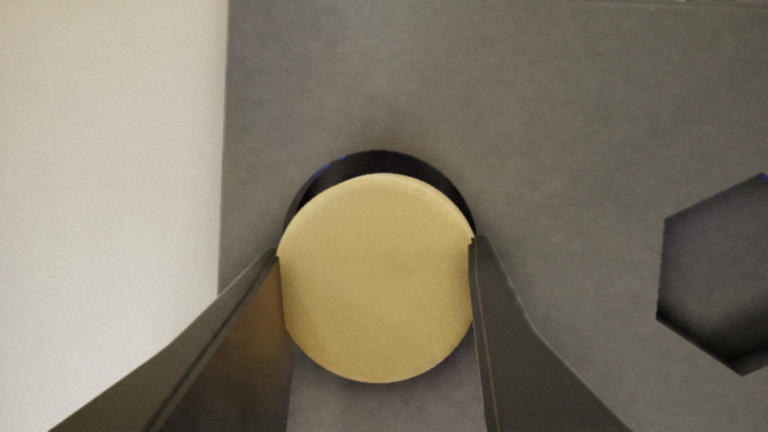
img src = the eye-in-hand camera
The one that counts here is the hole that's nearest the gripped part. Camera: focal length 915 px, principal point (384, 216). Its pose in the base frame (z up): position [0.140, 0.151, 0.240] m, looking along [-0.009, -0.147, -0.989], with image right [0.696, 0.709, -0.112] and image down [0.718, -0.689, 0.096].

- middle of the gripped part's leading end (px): (384, 268)
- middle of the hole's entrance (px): (378, 249)
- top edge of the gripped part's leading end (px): (384, 173)
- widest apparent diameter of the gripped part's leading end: 191 px
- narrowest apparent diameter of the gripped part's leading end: 187 px
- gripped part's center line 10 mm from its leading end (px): (377, 278)
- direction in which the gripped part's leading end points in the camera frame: [0.11, -0.09, 0.99]
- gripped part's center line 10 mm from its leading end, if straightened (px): (377, 278)
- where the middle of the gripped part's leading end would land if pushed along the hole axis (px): (384, 267)

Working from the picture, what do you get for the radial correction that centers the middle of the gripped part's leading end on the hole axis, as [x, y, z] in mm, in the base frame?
[-3.0, 1.4, 0.0]

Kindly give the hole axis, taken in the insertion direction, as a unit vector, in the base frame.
[0.00, 0.00, -1.00]

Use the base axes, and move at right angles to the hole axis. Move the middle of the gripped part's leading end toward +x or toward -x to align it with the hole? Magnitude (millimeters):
3.0 mm -x

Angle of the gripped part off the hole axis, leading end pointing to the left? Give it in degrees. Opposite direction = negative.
0

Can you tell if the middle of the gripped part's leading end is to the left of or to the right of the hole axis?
right

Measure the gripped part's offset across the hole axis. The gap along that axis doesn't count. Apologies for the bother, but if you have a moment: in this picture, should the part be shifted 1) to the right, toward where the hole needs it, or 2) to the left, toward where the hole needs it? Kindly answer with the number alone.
2

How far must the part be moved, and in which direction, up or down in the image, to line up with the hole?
3.1 mm up

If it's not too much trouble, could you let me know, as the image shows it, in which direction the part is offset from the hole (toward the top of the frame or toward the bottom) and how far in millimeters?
Toward the bottom of the frame, 3.1 mm
